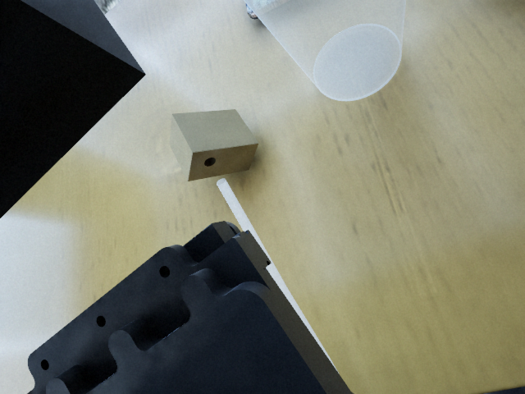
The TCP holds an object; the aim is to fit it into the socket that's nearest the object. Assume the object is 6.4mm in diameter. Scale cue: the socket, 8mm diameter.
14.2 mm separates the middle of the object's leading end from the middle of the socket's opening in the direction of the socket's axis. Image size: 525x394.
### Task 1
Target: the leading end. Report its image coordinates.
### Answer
[221, 181]
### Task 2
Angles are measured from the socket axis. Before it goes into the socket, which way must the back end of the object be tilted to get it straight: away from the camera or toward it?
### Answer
The back end must be tilted 4.3° toward the camera.
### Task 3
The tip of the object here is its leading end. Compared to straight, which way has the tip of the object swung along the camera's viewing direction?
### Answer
Toward the camera
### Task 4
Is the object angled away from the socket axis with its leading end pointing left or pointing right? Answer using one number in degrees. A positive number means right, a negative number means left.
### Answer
-0.8
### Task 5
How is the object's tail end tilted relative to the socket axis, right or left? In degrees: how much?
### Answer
Right, 0.8 degrees
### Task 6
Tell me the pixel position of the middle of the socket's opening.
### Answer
[210, 161]
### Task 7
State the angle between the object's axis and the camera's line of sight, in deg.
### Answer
60.1 degrees
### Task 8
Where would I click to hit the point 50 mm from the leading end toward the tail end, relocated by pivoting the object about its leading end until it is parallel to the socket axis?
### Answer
[256, 245]
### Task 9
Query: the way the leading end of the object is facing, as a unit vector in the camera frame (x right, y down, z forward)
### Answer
[-0.49, -0.77, 0.40]
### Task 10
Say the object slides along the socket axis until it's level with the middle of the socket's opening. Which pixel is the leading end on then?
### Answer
[212, 166]
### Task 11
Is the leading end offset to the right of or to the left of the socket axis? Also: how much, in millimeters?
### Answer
0 mm
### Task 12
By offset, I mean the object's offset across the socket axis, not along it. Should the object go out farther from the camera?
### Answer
No
